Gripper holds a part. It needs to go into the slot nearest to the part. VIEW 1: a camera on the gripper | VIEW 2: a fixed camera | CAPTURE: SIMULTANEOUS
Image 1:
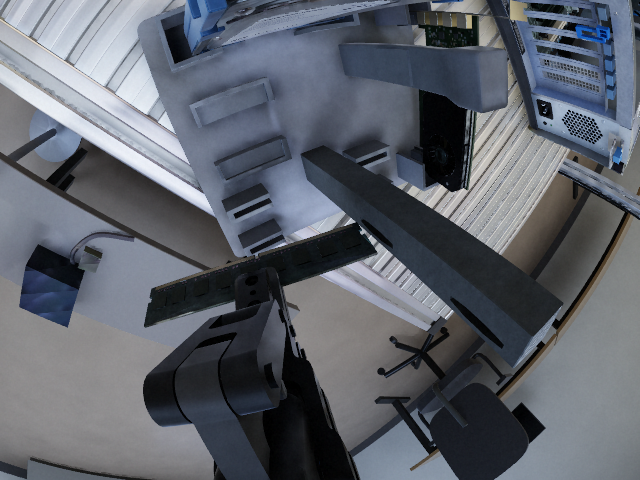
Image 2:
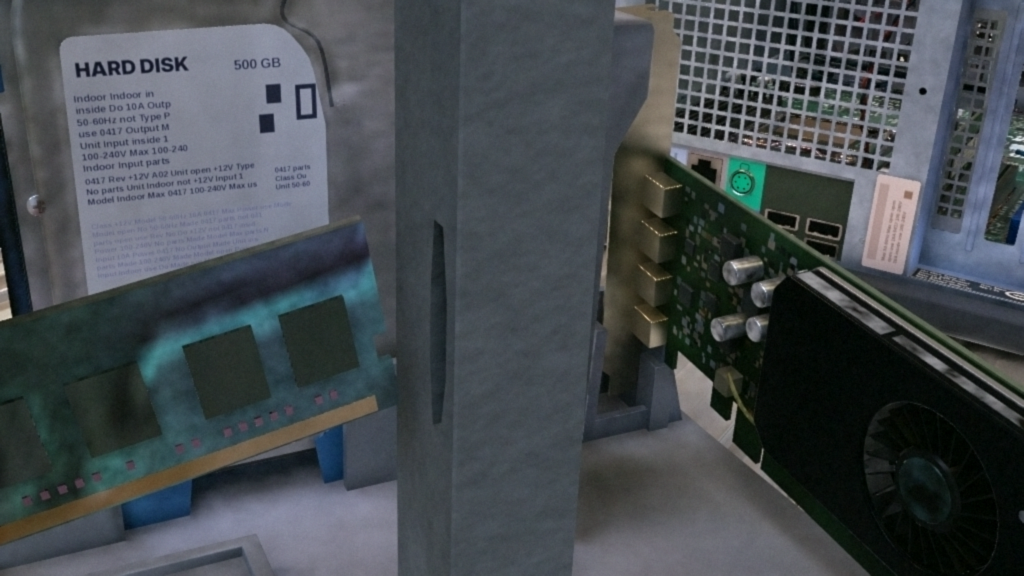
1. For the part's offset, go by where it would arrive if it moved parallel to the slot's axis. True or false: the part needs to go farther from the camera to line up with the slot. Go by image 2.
False
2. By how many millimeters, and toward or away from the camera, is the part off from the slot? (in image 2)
0.8 mm away from the camera.
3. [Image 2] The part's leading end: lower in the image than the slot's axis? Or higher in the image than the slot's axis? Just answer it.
Higher
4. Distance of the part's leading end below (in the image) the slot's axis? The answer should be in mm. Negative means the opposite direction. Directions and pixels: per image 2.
-4.0
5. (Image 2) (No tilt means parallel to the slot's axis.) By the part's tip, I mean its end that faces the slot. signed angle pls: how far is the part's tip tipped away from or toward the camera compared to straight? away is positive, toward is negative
-6°
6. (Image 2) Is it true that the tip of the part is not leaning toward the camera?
No
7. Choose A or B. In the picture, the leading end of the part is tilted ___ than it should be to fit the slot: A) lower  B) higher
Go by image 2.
B
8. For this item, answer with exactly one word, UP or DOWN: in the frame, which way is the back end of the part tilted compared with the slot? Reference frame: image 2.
DOWN
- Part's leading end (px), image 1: x=366, y=237
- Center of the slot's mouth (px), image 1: x=375, y=232
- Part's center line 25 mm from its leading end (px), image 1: x=323, y=251
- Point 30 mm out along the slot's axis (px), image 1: x=329, y=254
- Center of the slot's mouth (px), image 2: x=438, y=331
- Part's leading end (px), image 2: x=381, y=313
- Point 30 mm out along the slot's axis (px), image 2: x=229, y=367
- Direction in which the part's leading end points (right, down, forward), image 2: [0.90, -0.30, 0.32]
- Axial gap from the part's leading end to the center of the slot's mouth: 7.7 mm
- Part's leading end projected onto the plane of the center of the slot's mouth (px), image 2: x=431, y=305
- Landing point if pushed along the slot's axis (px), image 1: x=378, y=231
